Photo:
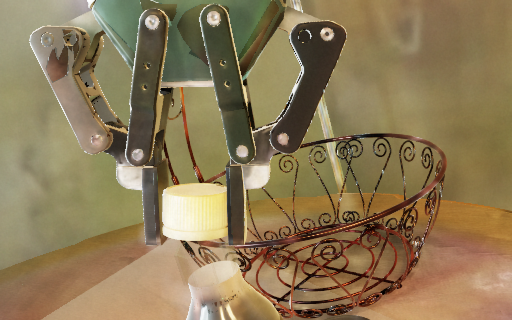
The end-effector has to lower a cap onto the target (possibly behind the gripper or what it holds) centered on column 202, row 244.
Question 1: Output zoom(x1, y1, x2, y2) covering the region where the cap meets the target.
zoom(150, 170, 260, 280)
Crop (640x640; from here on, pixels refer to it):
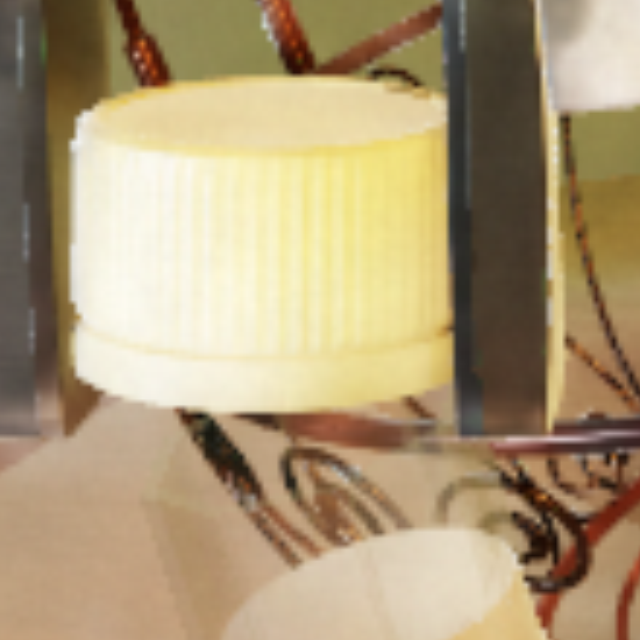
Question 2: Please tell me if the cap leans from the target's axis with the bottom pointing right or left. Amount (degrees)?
left, 17°
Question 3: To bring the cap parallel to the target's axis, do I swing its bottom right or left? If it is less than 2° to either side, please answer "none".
right
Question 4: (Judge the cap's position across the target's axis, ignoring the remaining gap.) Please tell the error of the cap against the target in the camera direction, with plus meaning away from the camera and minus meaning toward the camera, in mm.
+3.5 mm
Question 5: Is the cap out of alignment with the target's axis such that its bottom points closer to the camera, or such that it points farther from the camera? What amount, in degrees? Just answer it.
closer, 4°
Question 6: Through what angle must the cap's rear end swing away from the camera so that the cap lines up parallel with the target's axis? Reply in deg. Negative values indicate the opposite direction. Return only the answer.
-4
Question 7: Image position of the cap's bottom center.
[277, 353]
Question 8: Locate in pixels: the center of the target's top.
[304, 431]
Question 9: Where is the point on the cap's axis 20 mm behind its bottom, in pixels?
[275, 112]
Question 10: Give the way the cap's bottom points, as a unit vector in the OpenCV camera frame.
[-0.01, 0.99, 0.14]
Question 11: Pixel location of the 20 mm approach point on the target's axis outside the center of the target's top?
[231, 205]
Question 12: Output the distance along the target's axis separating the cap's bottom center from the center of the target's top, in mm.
5.7 mm
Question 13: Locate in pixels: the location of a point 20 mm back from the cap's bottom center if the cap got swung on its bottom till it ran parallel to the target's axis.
[205, 128]
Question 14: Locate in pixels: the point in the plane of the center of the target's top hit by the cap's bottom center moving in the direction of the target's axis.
[298, 417]
